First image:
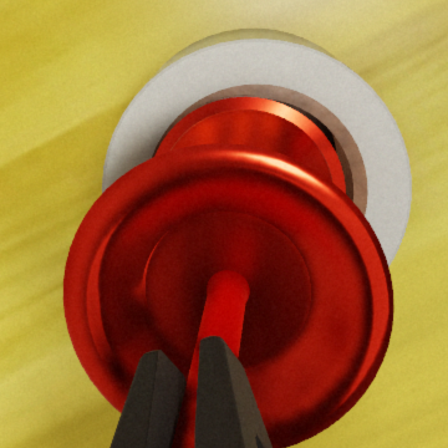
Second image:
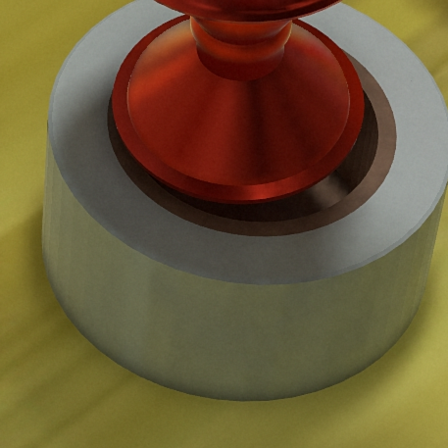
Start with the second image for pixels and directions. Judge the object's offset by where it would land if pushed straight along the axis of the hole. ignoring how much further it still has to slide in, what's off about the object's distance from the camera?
it's too far
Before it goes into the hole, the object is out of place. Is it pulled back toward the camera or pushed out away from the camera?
Pushed out
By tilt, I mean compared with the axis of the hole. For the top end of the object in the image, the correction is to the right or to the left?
right
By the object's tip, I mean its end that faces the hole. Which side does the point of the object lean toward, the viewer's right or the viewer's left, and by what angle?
The viewer's right, 3°
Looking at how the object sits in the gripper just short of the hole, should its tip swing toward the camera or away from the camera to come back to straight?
Its tip should swing 3° toward the camera.
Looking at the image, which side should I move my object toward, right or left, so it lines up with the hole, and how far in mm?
Right, 4.3 mm
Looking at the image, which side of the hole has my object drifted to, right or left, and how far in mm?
Left, 4.3 mm
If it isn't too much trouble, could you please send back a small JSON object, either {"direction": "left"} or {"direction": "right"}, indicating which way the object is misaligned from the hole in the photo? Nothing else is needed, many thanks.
{"direction": "left"}
